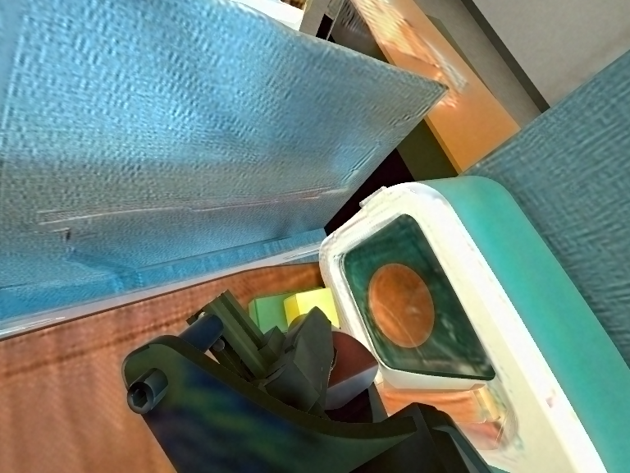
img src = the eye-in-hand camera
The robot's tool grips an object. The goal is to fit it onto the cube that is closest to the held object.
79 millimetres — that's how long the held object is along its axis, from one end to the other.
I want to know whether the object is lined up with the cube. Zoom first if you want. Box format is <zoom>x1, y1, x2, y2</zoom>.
<zoom>180, 180, 440, 440</zoom>
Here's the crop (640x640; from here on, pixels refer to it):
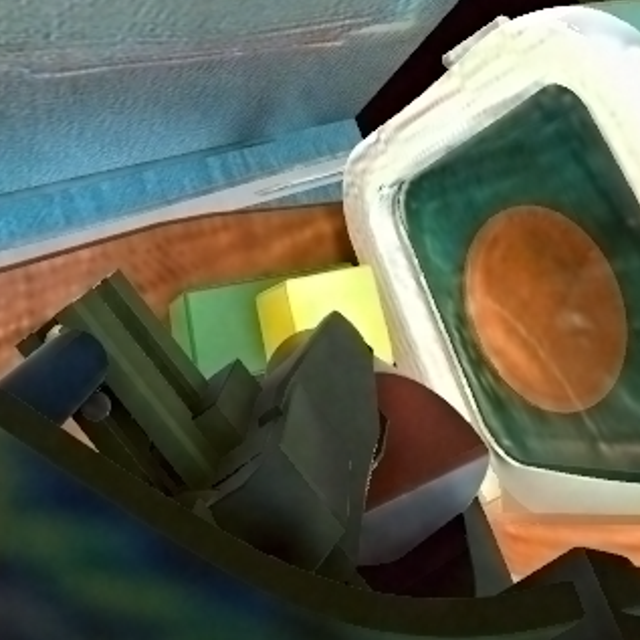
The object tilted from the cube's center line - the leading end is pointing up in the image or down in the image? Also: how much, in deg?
Up, 10°
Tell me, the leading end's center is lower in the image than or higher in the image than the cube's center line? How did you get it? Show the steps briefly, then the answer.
Leading end at [314, 380], cube at [341, 322]
Gap along the axis ≈ 4.6 mm
Pushed straight on, it lands at [308, 381]
Its miss has a component of 52.0 px down in the image
Scale that way ≈ 3.76 px/mm
Offset = 52.0 / 3.76 = 13.8 mm
Answer: Lower
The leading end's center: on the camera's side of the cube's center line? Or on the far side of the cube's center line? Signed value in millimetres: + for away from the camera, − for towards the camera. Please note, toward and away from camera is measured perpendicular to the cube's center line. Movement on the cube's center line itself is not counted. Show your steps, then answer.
Leading end at [314, 380], cube at [341, 322]
Gap along the axis ≈ 4.6 mm
Pushed straight on, it lands at [308, 381]
Its miss has a component of 41.8 px towards the camera
Scale that way ≈ 3.27 px/mm
Offset = 41.8 / 3.27 = 12.8 mm
Answer: -12.8
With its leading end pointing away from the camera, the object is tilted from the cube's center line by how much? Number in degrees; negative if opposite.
14
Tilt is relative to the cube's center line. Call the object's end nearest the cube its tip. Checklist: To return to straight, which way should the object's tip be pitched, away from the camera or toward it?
The tip should be pitched 14° toward the camera.
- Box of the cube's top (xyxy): [284, 262, 397, 390]
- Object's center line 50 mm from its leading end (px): [359, 434]
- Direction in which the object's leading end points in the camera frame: [-0.20, 0.19, 0.96]
